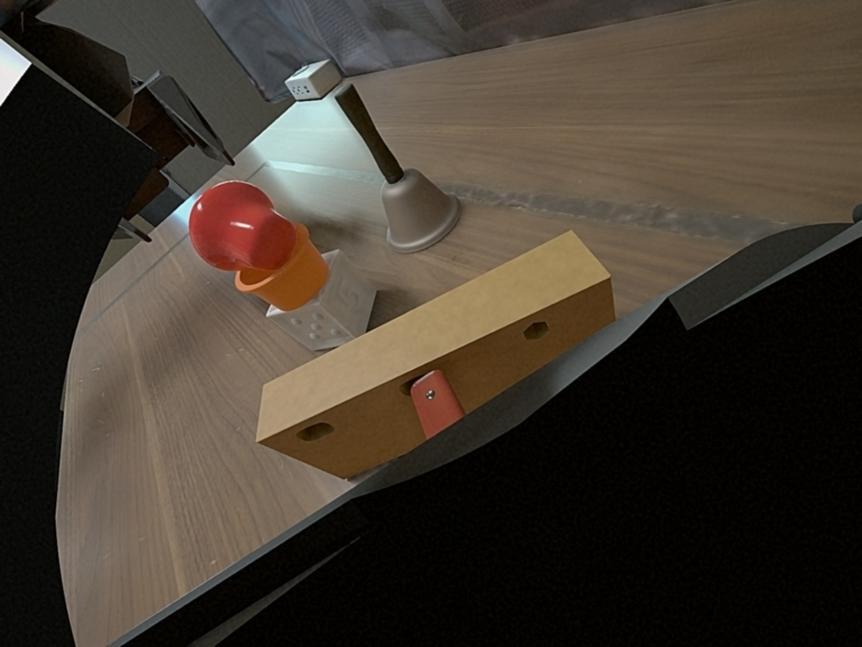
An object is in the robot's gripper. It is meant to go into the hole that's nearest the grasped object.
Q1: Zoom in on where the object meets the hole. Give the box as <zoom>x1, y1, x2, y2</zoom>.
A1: <zoom>340, 330, 470, 460</zoom>
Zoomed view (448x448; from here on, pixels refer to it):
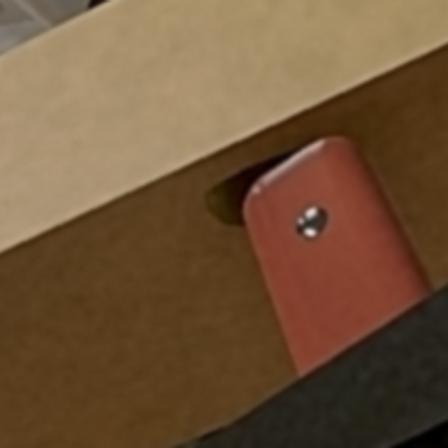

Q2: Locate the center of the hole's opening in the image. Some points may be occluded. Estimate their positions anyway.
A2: [270, 187]

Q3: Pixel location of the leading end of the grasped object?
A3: [302, 173]

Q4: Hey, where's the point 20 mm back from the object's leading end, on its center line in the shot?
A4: [350, 286]

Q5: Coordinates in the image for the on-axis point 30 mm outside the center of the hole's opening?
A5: [316, 402]

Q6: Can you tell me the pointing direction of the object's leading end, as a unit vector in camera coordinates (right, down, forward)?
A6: [-0.28, -0.50, 0.82]

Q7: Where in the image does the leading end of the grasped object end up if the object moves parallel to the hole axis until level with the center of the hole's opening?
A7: [296, 149]

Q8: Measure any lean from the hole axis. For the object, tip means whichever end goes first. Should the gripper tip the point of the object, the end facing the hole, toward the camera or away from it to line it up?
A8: Toward the camera

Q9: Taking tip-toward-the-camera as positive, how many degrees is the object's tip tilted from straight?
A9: -14 degrees

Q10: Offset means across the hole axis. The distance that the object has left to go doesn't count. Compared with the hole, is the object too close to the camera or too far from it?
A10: Too close

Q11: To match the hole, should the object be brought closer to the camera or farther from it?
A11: Farther

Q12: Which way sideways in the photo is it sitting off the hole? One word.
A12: right

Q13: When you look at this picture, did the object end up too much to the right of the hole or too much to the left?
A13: right
